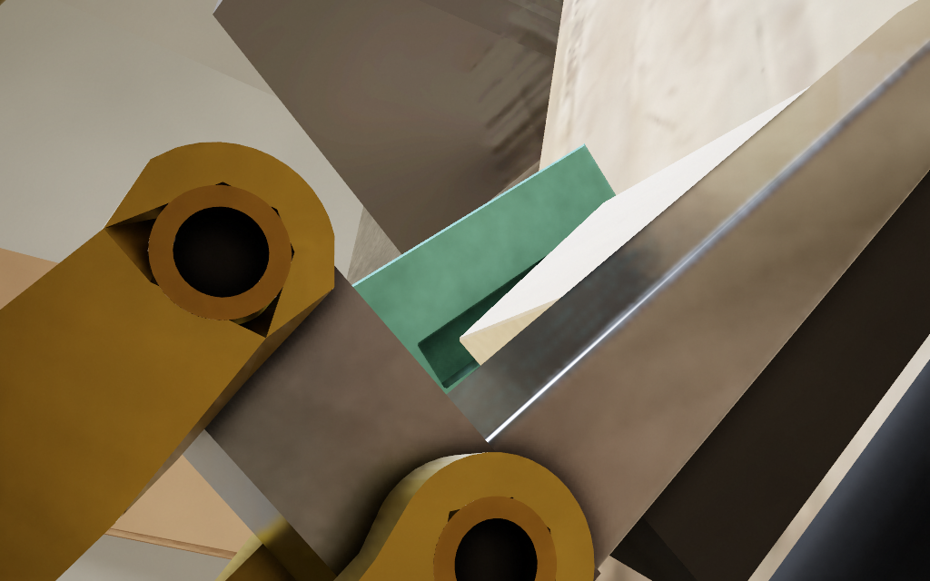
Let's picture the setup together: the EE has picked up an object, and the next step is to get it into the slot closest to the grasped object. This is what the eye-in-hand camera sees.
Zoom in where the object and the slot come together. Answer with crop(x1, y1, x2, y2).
crop(290, 130, 740, 580)
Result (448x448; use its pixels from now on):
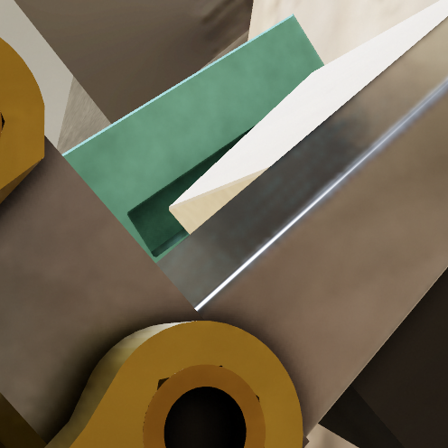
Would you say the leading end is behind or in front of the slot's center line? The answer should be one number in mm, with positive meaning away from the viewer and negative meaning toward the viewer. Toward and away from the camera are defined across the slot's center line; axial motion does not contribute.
-4
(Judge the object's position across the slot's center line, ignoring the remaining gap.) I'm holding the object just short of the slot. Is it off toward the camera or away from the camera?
It's off toward the camera.
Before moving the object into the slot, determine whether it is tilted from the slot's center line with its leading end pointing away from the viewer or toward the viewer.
away
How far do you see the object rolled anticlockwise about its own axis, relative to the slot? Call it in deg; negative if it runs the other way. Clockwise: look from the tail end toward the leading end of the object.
8
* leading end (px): [260, 157]
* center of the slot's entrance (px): [214, 183]
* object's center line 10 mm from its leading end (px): [277, 150]
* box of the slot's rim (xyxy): [126, 116, 292, 258]
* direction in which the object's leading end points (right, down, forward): [-0.34, 0.18, 0.92]
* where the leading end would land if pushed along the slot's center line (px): [200, 183]
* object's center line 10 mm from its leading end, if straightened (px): [281, 148]
